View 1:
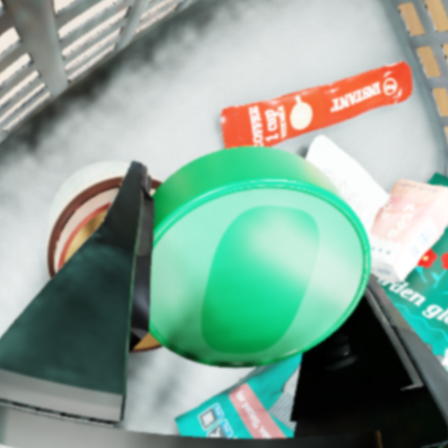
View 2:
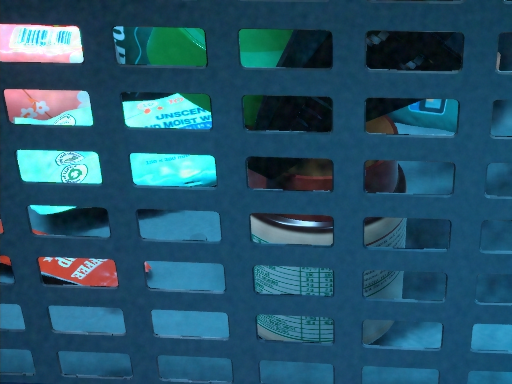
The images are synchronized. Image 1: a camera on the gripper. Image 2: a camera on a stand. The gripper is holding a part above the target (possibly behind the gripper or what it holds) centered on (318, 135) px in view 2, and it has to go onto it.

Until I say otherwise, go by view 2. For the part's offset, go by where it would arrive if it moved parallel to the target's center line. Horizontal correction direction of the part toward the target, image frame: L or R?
R
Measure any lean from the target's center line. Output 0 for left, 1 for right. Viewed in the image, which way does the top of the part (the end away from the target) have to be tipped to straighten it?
0
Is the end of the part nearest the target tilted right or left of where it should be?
left
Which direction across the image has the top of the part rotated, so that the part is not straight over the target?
Right
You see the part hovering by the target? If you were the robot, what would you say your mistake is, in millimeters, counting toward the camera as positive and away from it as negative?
-8.5 mm
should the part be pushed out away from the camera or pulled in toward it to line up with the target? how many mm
pulled in toward the camera, 8.5 mm
